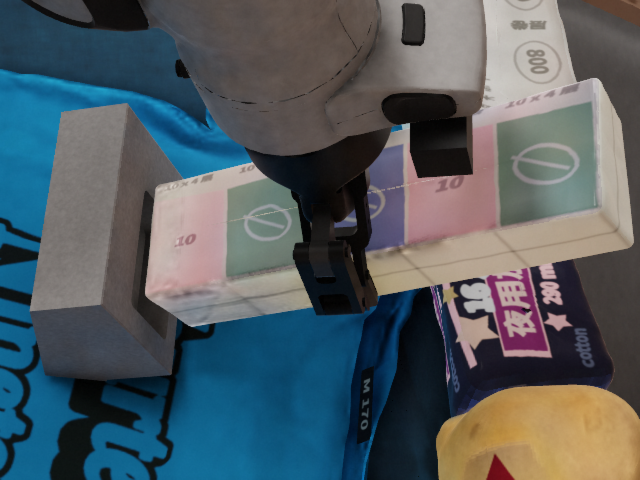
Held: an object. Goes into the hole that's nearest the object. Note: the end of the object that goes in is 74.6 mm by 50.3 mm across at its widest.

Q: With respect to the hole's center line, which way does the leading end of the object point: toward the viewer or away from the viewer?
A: Away
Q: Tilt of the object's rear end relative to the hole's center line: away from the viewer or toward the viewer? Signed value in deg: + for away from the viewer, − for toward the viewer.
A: -12
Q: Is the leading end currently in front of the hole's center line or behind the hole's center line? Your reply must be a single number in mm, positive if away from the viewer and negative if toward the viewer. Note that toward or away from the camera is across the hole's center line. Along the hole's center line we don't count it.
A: +5.3
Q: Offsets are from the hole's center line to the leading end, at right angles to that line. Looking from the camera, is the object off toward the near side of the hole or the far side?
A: Far side
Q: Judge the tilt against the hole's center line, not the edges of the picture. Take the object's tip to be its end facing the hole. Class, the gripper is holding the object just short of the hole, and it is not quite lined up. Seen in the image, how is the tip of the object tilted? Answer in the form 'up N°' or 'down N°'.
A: down 5°
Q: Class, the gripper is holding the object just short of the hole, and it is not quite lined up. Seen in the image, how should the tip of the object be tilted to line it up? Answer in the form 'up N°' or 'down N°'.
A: up 5°
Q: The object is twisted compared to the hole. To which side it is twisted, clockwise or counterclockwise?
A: Counterclockwise
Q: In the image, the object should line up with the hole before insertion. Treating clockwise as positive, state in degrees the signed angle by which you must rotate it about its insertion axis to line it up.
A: +2°
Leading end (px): (171, 256)
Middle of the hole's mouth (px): (155, 265)
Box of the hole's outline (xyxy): [130, 187, 177, 341]
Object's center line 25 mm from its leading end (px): (206, 249)
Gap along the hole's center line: 8.3 mm
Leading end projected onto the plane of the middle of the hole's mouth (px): (158, 258)
